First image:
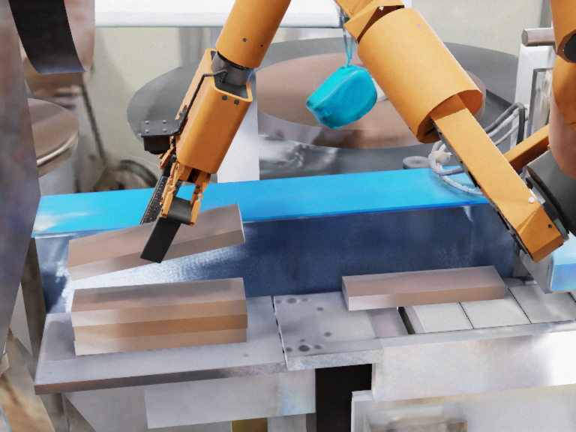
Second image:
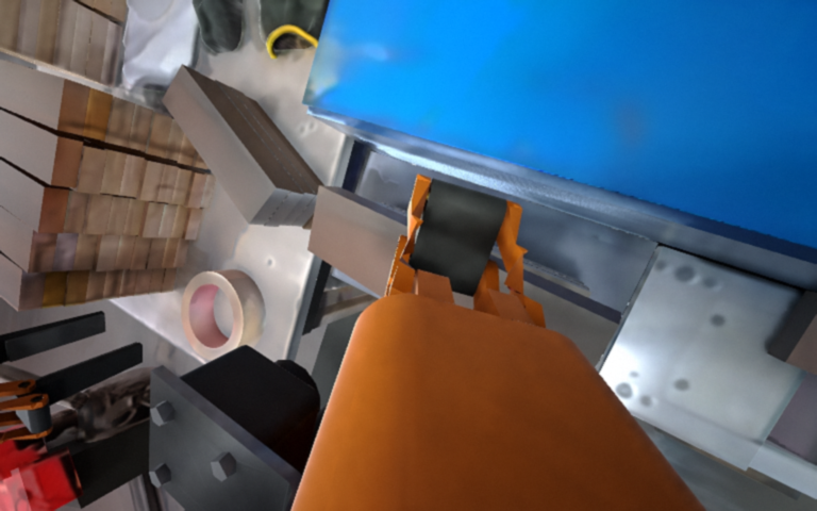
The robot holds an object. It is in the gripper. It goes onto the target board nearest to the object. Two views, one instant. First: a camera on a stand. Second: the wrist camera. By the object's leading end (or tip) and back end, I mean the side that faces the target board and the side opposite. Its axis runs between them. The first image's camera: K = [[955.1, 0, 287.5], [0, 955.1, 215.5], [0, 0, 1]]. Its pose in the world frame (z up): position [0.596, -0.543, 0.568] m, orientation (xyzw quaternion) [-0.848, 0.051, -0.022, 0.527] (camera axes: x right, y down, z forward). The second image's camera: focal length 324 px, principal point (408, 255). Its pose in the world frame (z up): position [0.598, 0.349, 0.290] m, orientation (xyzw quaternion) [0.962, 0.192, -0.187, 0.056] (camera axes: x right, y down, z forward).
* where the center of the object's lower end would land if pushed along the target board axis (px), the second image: (456, 265)
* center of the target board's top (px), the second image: (450, 268)
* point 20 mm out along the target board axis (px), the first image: (157, 277)
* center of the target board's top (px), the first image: (159, 294)
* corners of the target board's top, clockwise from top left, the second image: (362, 197), (592, 292), (560, 356), (344, 250)
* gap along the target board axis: 51.5 mm
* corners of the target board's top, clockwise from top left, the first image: (74, 289), (243, 277), (246, 299), (70, 312)
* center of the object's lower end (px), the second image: (433, 271)
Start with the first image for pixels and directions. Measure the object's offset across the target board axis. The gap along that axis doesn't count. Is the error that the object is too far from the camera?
Yes
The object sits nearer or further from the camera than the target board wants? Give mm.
Further, 3.5 mm.
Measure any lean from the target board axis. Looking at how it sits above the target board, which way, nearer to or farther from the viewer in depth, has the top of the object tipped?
Toward the viewer
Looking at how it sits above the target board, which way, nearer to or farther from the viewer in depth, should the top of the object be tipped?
Away from the viewer
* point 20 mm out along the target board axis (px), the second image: (442, 270)
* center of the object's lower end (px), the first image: (158, 248)
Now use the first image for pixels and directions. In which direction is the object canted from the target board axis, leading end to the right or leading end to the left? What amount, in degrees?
right, 11°
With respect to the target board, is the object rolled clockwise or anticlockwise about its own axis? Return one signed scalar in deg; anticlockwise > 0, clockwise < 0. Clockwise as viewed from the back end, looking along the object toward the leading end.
0
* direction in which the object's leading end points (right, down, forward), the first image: [0.17, 0.79, 0.59]
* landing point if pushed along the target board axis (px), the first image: (162, 292)
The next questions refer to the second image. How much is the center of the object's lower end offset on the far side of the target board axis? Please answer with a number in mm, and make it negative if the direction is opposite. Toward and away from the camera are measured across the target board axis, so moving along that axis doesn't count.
-4.7
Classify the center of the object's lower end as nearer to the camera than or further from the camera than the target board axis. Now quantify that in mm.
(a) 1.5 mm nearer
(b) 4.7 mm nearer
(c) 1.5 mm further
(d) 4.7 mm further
b
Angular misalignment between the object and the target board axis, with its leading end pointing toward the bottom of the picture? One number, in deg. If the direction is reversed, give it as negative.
-1
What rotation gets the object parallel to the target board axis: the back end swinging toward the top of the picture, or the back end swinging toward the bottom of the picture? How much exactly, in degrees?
up, 1°
